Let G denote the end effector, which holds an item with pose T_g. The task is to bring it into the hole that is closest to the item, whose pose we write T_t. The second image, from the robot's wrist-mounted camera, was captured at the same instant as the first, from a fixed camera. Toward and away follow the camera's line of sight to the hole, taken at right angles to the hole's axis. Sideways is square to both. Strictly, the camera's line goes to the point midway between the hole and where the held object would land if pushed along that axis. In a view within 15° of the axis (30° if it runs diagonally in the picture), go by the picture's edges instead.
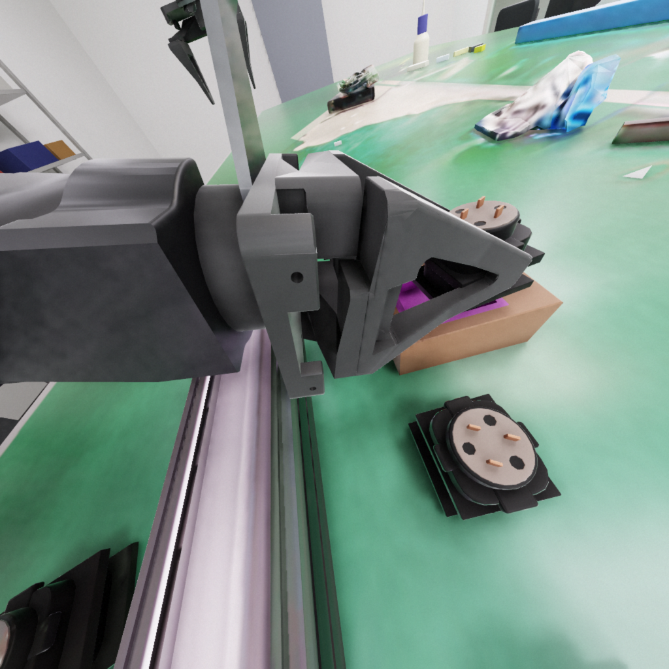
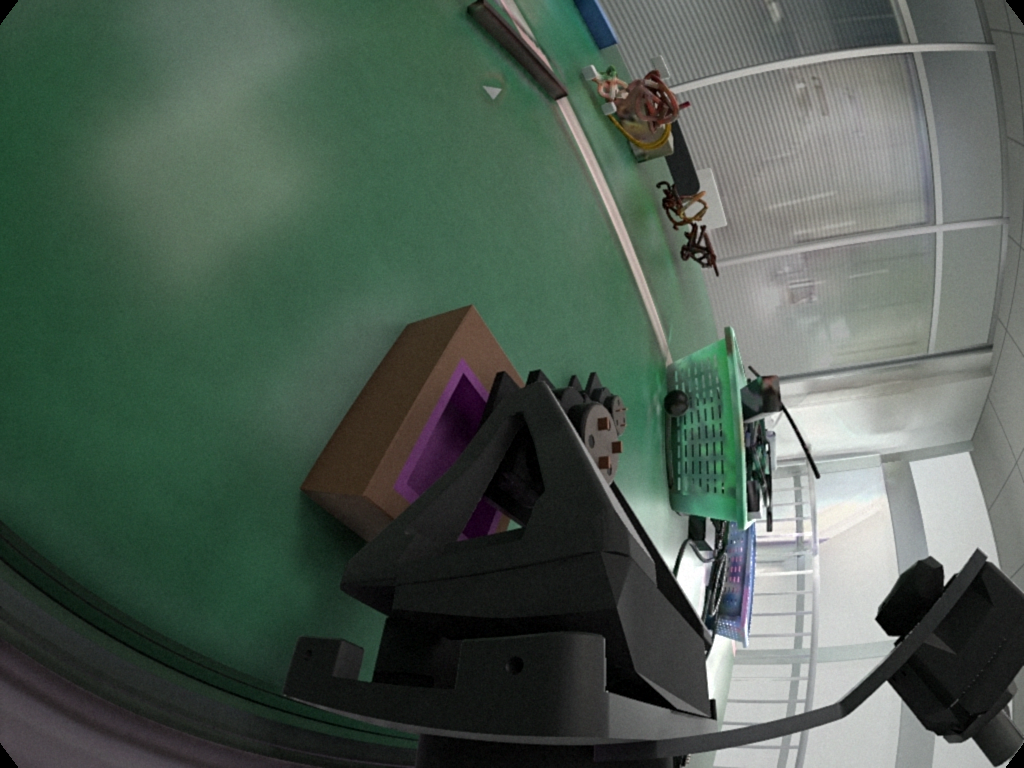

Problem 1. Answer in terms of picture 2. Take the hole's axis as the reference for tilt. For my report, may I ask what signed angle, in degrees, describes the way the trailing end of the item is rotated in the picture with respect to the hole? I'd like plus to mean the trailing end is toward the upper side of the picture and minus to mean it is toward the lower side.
+1.8°

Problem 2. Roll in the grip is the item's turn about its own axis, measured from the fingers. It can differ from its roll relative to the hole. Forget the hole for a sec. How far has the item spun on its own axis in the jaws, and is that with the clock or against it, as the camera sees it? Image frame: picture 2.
6.1 degrees against the clock

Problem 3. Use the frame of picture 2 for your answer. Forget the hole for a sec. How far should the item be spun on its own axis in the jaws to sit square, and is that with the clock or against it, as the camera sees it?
6.1 degrees with the clock

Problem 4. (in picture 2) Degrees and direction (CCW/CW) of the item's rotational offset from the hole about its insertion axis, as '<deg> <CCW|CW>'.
6.2 CCW

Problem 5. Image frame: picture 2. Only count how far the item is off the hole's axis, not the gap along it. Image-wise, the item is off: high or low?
High

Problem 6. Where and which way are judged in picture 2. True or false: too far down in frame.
False

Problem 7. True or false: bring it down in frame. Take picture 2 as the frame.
True

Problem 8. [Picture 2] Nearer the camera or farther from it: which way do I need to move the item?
Nearer the camera.

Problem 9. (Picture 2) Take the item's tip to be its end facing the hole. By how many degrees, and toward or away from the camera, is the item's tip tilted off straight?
2.6 degrees, away from the camera.

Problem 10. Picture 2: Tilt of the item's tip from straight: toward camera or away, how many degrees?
Away, 2.6°
